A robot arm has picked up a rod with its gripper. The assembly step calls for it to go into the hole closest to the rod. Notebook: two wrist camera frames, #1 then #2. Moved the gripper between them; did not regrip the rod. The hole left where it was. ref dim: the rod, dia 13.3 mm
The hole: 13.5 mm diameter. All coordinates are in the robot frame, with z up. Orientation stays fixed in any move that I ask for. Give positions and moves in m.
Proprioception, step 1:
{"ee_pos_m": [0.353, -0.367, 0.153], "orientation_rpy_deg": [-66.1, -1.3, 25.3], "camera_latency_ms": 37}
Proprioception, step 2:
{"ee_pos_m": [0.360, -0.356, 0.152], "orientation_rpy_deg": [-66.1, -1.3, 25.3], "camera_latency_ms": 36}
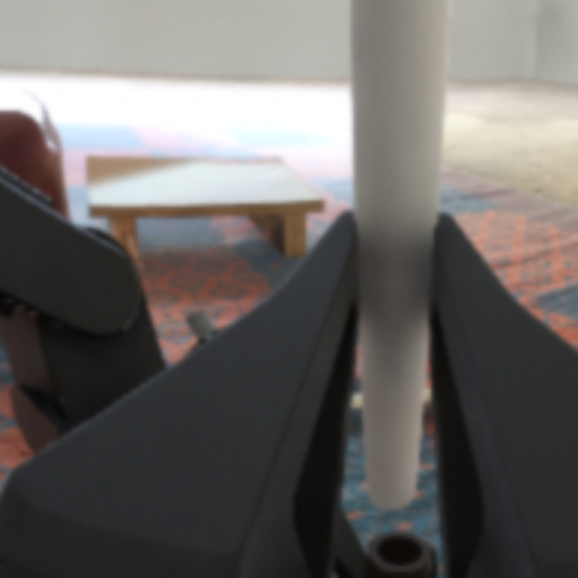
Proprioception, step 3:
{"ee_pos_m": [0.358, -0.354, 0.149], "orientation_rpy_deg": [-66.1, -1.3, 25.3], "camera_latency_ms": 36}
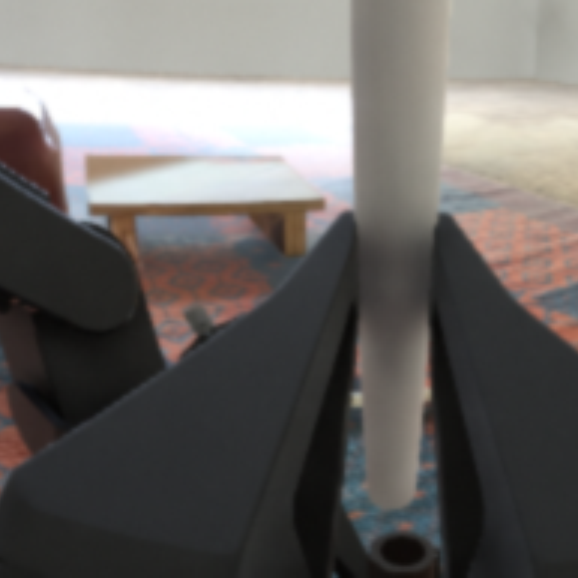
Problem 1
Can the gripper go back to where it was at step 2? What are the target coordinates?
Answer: [0.360, -0.356, 0.152]

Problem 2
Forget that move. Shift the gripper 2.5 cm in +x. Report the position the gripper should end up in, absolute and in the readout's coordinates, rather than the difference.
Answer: [0.383, -0.354, 0.149]
